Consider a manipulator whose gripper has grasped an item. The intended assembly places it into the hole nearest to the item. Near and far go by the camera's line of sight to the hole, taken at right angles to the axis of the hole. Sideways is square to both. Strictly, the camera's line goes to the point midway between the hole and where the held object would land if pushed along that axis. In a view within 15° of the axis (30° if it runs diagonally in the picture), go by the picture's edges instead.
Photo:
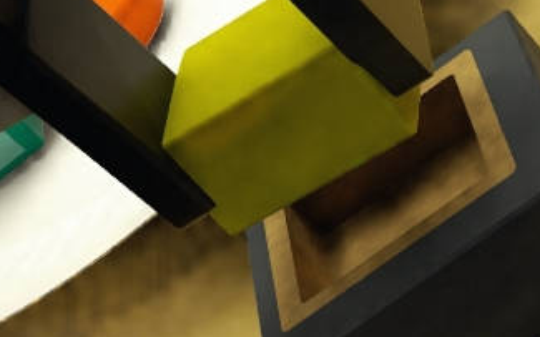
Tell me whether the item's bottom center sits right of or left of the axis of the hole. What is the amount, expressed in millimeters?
0 mm
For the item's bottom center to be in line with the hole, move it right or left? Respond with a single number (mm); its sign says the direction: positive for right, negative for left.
0
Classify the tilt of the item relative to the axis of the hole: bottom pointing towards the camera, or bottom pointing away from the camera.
Towards
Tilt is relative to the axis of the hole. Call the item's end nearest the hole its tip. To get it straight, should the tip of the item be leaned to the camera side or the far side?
Lean it 5.5° to the far side.
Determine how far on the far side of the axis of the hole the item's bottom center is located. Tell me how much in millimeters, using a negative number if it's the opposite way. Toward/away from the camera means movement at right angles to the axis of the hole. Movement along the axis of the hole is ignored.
0
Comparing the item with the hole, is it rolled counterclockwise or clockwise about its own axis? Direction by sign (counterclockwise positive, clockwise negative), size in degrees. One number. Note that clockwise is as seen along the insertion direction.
-11.6
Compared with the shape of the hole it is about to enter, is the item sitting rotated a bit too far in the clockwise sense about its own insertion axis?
Yes
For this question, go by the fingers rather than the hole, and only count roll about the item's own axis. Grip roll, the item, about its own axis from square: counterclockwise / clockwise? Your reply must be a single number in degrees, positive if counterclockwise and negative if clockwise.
-4.6
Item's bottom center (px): (332, 133)
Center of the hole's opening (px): (379, 184)
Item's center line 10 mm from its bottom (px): (288, 83)
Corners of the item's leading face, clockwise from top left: (256, 131), (429, 30), (419, 134), (231, 240)
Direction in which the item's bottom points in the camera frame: [0.58, 0.70, 0.43]
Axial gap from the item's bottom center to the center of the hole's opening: 11 mm
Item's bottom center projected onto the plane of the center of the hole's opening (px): (380, 182)
